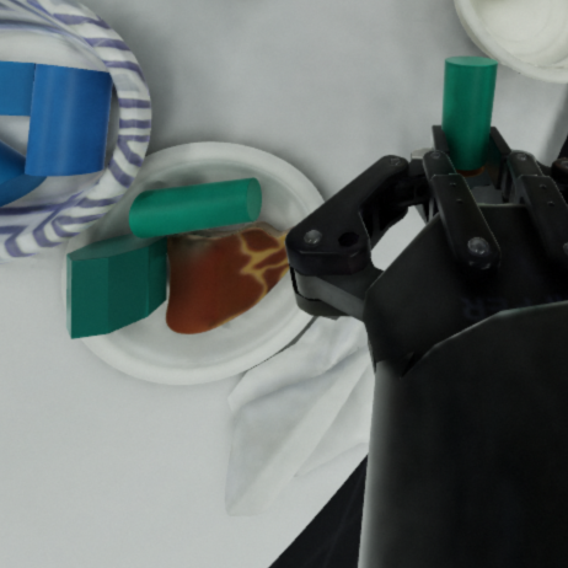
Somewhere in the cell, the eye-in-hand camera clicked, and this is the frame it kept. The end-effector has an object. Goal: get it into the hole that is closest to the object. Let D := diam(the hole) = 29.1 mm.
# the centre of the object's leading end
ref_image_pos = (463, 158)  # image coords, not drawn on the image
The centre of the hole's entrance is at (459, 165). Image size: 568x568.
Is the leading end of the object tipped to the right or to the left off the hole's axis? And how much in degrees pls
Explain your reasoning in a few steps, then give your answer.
Leading end at (463, 158)
50 mm back along its center line: (469, 77)
If it were straight, that would be at (467, 76)
The difference has a component of 1.8 px to the right
At about 1.83 px/mm, that's 1.8 / 1.83 = 1.0 mm
Its tail end leans asin(1.0 / 50) = 1° that way, so its leading end points to the left
Final answer: Left, 1°

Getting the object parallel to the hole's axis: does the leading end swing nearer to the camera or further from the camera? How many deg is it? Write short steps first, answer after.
If it were straight, the object would be seen about 66° from end-on
It's seen about 60° from end-on
Its tail end leans 66 - 60 = 6° nearer to the camera, so its leading end points further from the camera
Final answer: Nearer, 6°

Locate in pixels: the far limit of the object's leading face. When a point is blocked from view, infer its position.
(463, 147)

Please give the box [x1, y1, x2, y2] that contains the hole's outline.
[435, 155, 483, 176]

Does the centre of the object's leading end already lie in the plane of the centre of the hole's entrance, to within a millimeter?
No

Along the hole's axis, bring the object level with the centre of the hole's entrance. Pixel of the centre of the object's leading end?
(462, 165)
